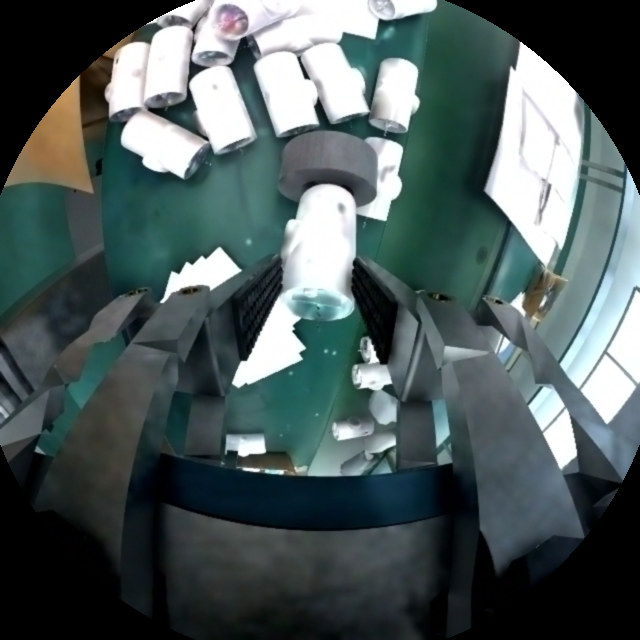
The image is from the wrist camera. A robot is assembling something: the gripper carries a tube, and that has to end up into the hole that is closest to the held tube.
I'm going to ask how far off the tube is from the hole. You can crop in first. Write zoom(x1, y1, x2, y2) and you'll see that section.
zoom(150, 150, 430, 430)
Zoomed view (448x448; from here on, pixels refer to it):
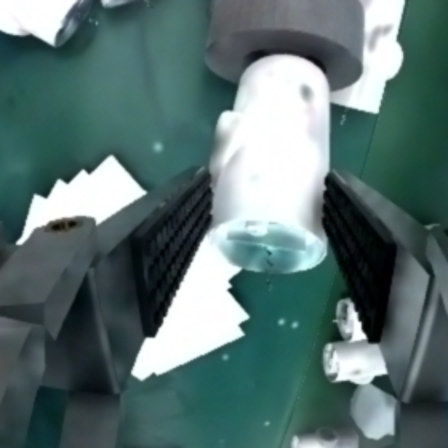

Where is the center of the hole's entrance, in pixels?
(283, 67)

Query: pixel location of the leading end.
(284, 87)

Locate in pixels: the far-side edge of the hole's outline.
(281, 83)

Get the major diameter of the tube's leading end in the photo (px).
86 px

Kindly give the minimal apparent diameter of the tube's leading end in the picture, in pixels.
64 px

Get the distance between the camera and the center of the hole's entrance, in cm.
21.0 cm

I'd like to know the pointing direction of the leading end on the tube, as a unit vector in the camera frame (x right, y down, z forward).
[0.10, -0.92, 0.38]

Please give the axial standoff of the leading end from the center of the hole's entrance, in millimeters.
14.5 mm

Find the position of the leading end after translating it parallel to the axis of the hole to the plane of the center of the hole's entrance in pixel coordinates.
(287, 62)

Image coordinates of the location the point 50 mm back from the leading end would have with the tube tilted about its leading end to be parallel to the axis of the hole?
(275, 182)

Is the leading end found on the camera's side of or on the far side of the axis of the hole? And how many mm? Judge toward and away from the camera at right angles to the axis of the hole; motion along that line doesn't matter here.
camera's side, 7.8 mm

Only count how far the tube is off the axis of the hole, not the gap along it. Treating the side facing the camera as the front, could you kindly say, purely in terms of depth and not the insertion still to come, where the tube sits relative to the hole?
In front of it

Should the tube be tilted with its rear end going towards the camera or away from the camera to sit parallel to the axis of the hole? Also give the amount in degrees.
away, 28.7 degrees

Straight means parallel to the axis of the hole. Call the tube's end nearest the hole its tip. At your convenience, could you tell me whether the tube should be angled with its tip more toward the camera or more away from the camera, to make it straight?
Toward
